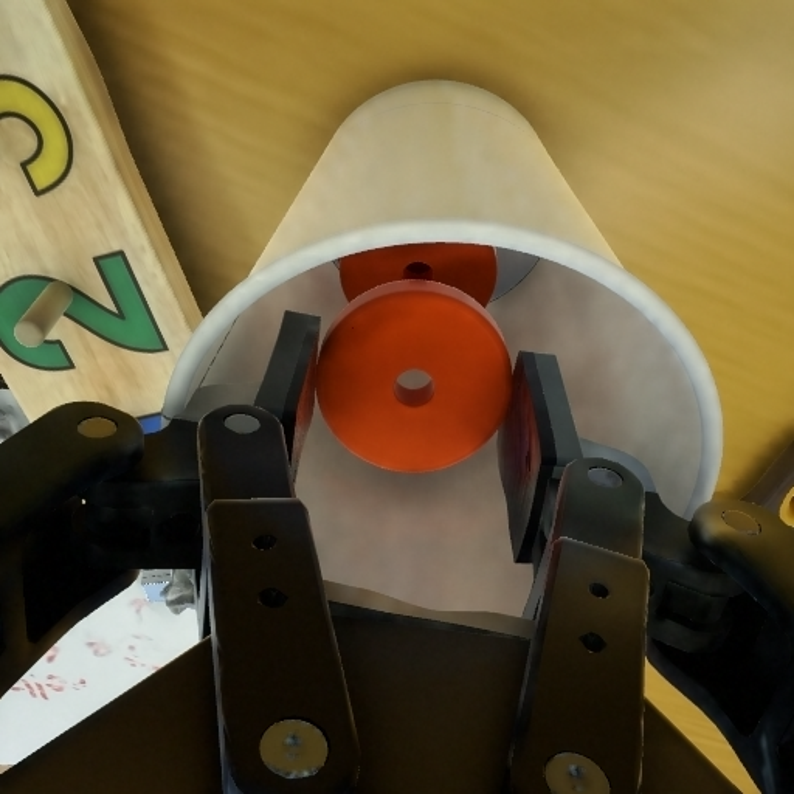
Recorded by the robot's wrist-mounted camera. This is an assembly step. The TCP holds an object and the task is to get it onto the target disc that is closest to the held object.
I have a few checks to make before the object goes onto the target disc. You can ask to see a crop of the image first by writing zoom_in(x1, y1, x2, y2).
zoom_in(120, 60, 550, 490)
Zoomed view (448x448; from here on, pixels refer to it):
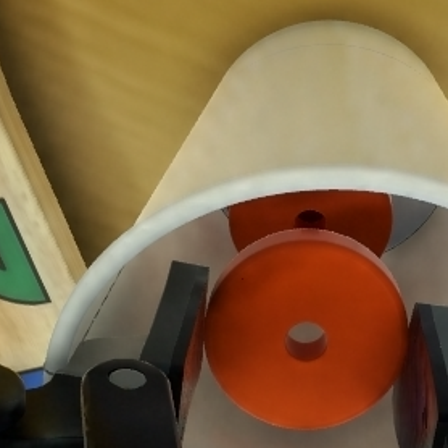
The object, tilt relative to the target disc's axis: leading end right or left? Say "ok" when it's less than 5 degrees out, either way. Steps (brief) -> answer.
Leading end at (305, 321)
10 mm back along its center line: (306, 342)
If it were straight, that would be at (304, 352)
The difference has a component of 1.3 px right
At about 5.51 px/mm, that's 1.3 / 5.51 = 0.2 mm
Its tail end leans asin(0.2 / 10) = 1° that way, so its leading end points left
Final answer: ok
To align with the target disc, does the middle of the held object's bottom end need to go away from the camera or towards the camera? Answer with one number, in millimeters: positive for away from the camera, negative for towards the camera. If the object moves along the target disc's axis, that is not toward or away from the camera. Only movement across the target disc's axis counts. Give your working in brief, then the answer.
Leading end at (305, 321), target disc at (310, 226)
Gap along the axis ≈ 40.2 mm
Pushed straight on, it lands at (307, 218)
Its miss has a component of 7.8 px towards the camera
Scale that way ≈ 3.93 px/mm
Offset = 7.8 / 3.93 = 2.0 mm
Final answer: +2.0
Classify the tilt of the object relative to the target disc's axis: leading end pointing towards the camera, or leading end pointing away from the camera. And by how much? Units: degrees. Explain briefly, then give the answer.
If it were straight, the object would be seen about 35° from end-on
It's seen about 23° from end-on
Its tail end leans 35 - 23 = 12° towards the camera, so its leading end points away from the camera
Final answer: Away, 12 degrees
